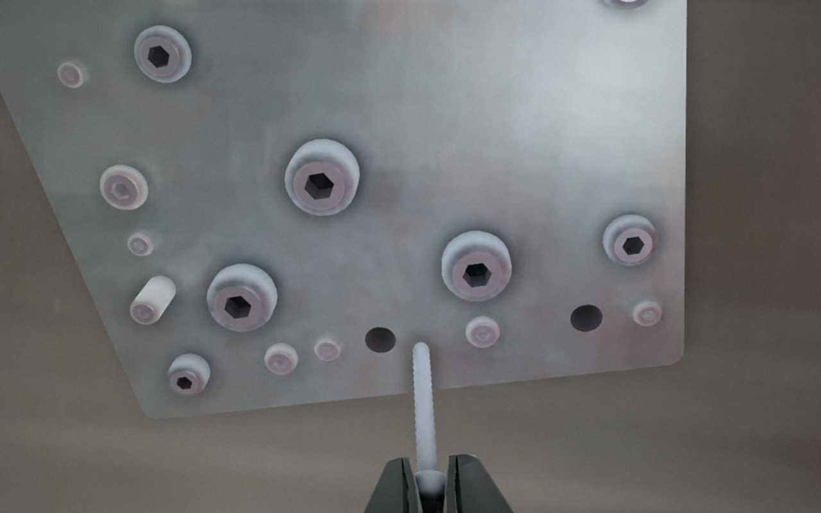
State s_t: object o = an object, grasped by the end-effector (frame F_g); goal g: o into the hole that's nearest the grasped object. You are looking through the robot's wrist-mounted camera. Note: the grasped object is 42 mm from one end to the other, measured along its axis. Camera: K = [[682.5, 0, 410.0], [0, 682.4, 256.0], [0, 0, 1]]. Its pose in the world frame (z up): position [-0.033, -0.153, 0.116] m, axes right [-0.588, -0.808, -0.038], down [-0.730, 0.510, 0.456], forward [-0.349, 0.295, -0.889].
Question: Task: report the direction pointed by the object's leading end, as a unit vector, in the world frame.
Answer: [0.01, 0.06, -1.00]
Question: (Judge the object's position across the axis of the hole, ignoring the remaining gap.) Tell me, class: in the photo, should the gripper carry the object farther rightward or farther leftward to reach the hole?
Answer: It should carry it farther leftward.
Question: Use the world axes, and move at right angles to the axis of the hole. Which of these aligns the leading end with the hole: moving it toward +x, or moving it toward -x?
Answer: +x
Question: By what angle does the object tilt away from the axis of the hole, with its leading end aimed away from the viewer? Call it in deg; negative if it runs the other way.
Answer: +1
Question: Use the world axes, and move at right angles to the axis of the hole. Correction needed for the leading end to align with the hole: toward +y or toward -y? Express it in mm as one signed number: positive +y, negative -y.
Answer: +6.4
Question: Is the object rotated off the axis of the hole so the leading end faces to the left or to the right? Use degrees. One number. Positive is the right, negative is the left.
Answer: -3
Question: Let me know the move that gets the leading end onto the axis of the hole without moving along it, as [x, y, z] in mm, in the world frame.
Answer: [5.0, 6.4, 0.0]
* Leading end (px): (420, 347)
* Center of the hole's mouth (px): (380, 340)
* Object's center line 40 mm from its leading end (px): (429, 502)
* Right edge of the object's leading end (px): (429, 348)
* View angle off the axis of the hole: 34 degrees
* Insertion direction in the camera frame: [0.04, -0.46, 0.89]
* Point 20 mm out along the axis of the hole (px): (371, 405)
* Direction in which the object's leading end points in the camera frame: [-0.02, -0.44, 0.90]
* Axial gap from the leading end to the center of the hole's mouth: 2.0 mm
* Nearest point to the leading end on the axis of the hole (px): (379, 345)
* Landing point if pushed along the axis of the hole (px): (421, 342)
